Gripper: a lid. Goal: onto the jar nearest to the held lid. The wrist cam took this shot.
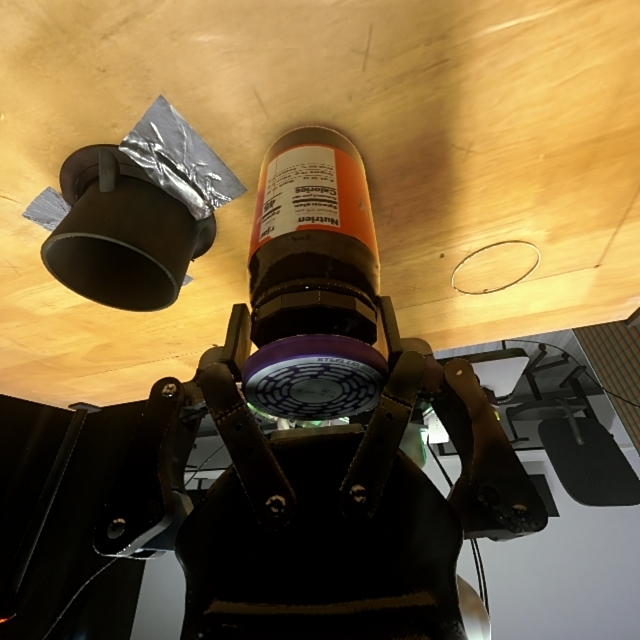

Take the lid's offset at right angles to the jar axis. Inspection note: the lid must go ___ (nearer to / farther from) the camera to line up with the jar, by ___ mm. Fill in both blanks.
Nearer to, 6 mm

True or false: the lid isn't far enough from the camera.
False

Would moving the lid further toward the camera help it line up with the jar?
Yes

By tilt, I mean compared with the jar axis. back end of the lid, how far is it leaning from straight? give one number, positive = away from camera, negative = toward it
-8°

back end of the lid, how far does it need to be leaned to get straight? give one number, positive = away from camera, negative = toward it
+8°

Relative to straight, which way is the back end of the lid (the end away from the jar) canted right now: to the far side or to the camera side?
Camera side
